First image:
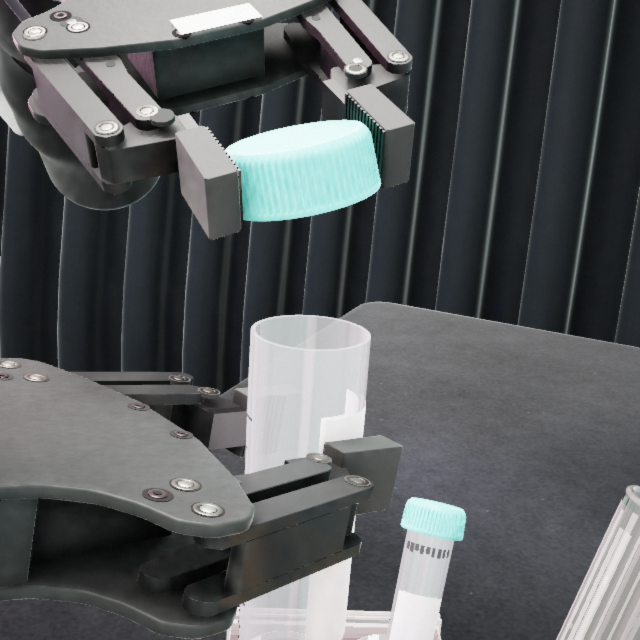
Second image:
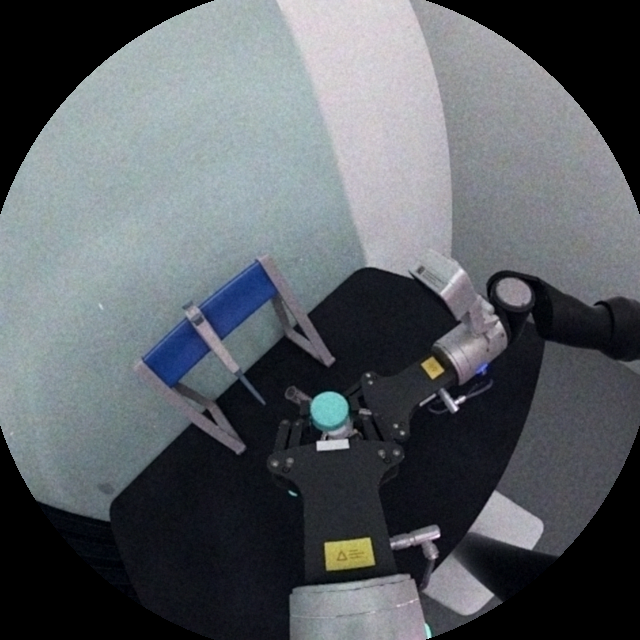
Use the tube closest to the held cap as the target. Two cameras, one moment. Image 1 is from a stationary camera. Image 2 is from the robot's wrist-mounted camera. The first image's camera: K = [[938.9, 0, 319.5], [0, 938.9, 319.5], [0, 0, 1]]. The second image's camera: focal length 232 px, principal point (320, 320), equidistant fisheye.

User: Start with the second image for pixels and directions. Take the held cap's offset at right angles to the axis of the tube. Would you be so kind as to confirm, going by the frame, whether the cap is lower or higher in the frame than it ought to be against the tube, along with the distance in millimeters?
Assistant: Lower, 1.8 mm

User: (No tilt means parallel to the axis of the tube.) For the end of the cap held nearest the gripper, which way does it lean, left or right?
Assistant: right

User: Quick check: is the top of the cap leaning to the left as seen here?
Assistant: No.
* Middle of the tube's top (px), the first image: (310, 331)
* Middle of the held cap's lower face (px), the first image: (305, 197)
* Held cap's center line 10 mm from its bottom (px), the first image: (297, 153)
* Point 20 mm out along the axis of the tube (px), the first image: (316, 247)
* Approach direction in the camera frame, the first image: [-0.06, 0.96, 0.29]
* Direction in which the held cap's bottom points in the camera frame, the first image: [0.18, 0.92, 0.35]
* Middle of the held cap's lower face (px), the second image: (329, 413)
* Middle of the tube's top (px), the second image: (334, 422)
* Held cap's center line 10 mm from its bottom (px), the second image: (329, 410)
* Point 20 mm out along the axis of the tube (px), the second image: (329, 416)
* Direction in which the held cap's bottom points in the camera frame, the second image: [0.03, 0.69, 0.73]
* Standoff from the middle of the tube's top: 31.0 mm
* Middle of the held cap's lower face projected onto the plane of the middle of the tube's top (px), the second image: (336, 424)
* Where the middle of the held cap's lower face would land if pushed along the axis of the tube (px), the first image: (298, 329)
